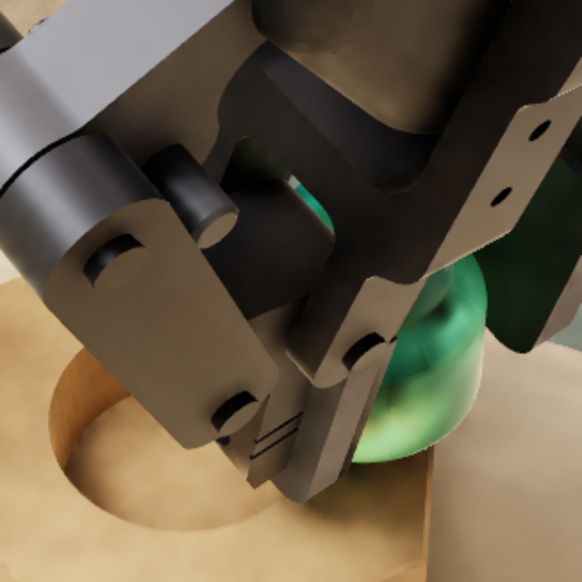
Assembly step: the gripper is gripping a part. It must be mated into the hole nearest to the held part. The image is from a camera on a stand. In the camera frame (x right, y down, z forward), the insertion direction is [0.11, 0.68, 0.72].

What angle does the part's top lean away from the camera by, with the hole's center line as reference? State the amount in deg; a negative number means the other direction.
0
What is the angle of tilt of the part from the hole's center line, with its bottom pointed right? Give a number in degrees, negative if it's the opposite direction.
-1
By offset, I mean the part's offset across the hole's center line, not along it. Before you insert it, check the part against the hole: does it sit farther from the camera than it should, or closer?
Farther
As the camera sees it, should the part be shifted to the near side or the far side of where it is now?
the near side
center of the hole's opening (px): (185, 414)
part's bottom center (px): (357, 367)
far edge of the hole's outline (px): (186, 308)
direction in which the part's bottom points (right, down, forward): [0.10, 0.68, 0.72]
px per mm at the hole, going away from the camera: 6.1
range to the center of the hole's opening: 25.9 cm
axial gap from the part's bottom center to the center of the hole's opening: 2.8 mm
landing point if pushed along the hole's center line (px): (357, 380)
